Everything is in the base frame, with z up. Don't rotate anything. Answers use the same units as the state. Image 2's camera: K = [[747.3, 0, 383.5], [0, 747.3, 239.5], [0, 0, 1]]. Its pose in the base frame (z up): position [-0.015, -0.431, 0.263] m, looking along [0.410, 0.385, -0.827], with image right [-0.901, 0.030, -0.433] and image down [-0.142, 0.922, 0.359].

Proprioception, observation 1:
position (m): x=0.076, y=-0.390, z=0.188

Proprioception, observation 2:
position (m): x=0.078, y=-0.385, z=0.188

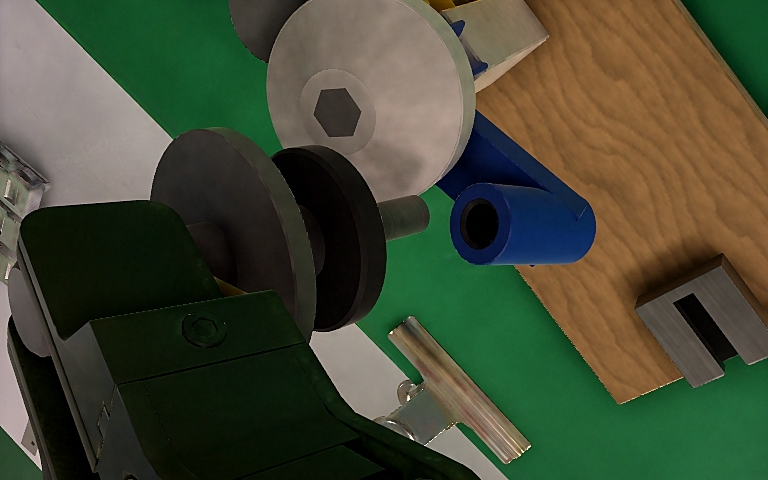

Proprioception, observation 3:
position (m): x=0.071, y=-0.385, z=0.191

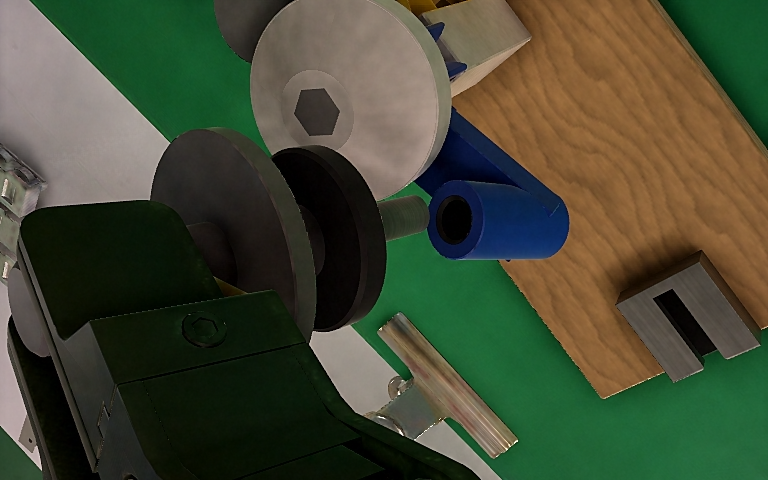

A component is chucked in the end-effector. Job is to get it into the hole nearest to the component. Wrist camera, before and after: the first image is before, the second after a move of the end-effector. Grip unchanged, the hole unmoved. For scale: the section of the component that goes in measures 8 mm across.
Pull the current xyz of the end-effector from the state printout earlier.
x=0.071, y=-0.385, z=0.191

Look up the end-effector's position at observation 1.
x=0.076, y=-0.390, z=0.188
